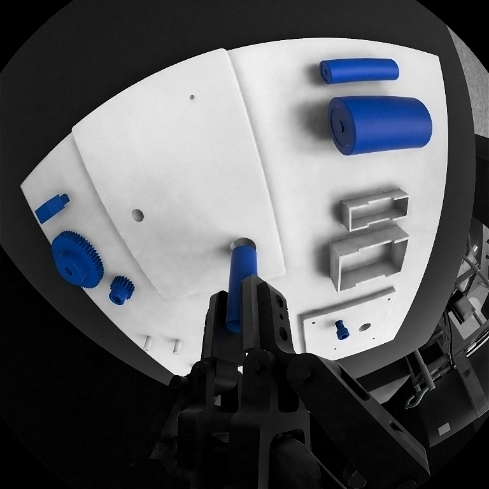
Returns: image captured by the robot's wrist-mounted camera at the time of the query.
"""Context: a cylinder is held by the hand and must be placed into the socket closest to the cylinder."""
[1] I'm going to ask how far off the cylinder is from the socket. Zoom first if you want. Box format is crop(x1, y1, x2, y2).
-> crop(210, 200, 310, 300)
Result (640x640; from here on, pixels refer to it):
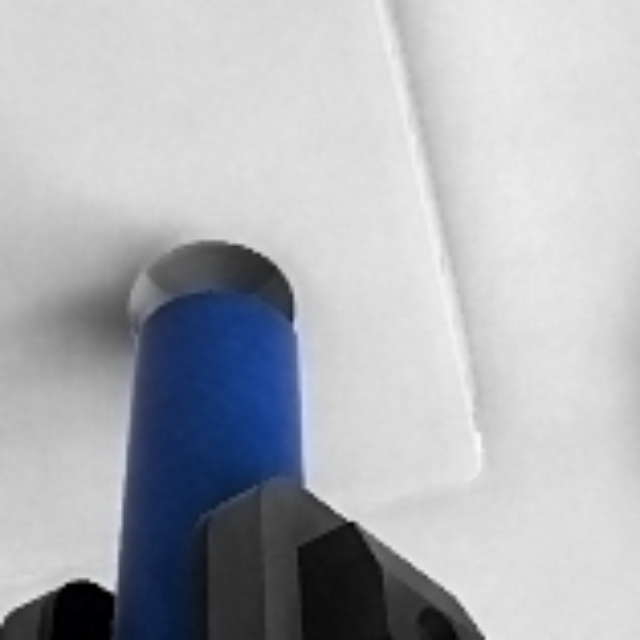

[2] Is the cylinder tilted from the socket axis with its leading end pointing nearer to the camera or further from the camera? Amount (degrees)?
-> 10° nearer
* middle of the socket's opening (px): [211, 312]
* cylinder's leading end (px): [217, 347]
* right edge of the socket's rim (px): [294, 311]
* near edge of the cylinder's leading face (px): [215, 287]
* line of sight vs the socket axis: 35°
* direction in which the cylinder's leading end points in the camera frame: [0.01, -0.68, 0.73]
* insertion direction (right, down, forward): [-0.01, -0.55, 0.83]
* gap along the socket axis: 6.4 mm
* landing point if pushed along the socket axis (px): [216, 310]
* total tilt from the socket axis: 10°
